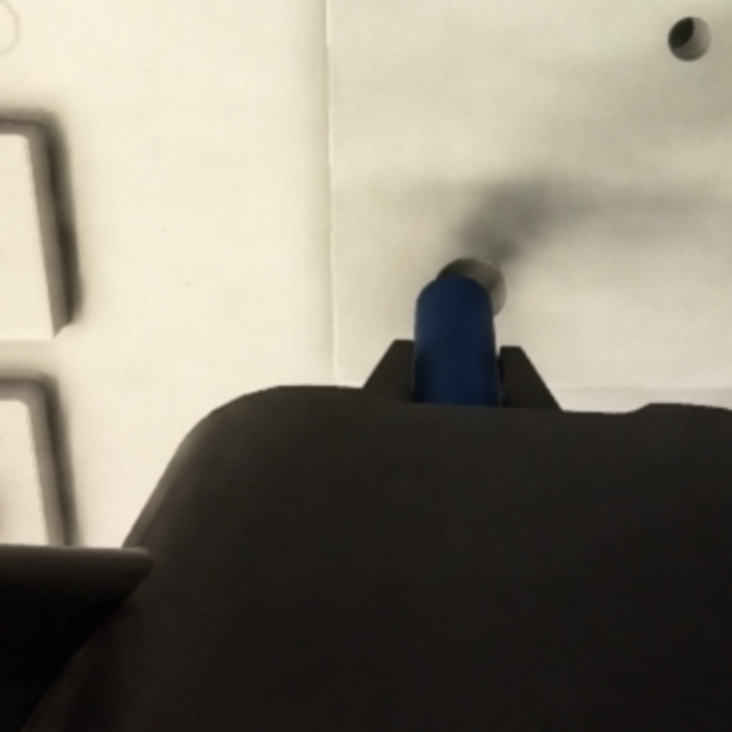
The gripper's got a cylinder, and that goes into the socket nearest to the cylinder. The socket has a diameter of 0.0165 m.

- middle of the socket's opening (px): [470, 292]
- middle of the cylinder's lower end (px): [453, 307]
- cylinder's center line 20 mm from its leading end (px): [455, 363]
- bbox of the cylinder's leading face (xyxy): [415, 274, 492, 339]
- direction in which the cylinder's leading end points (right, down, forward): [-0.04, -0.43, 0.90]
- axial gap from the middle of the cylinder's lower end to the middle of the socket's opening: 11.1 mm
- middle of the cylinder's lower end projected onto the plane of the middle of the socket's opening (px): [453, 285]
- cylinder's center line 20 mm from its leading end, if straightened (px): [455, 354]

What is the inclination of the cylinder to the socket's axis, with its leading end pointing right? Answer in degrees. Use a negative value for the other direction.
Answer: 0.4

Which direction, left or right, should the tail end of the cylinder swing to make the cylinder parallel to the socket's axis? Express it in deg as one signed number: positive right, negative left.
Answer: 0.4

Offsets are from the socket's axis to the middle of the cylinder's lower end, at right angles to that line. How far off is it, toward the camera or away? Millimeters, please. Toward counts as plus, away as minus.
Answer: +2.0 mm

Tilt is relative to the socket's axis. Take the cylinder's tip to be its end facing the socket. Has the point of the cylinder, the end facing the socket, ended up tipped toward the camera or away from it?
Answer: Toward the camera
